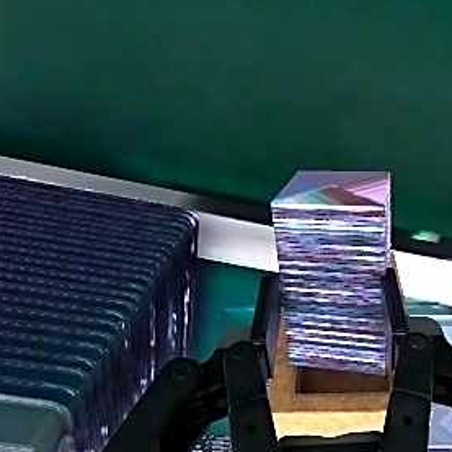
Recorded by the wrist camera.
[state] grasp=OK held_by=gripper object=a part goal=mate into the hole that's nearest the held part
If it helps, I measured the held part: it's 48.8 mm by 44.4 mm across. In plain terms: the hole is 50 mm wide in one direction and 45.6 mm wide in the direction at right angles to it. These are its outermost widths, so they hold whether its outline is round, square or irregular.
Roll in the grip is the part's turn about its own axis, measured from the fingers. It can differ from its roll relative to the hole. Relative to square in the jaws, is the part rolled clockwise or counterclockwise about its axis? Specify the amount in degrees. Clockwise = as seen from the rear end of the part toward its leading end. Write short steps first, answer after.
Across its leading end, its midline runs from (300, 332) to (388, 341)
Square in the fingers, that would run from (298, 339) to (388, 334)
So it's rolled about 12° clockwise
So: clockwise, 12 degrees
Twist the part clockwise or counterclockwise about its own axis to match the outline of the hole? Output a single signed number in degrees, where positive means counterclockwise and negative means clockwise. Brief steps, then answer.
Across its leading end, its midline runs from (300, 332) to (388, 341)
Matched to the hole, that would run from (298, 338) to (388, 335)
So it's rolled about 11° clockwise
So: 11
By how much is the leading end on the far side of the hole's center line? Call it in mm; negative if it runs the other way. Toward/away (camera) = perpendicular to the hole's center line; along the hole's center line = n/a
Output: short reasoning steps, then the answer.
Leading end at (343, 337), hole at (343, 353)
Gap along the axis ≈ 7.0 mm
Pushed straight in, it lands at (343, 346)
Its miss has a component of 7.1 px away from the camera
Scale that way ≈ 1.55 px/mm
Offset = 7.1 / 1.55 = 4.6 mm
So: 4.6
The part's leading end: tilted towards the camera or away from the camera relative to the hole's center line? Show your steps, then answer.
If it were straight, the part would be seen about 41° from end-on
It's seen about 48° from end-on
Its rear end leans 48 - 41 = 7° away from the camera, so its leading end points towards the camera
So: towards
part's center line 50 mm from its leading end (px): (339, 257)
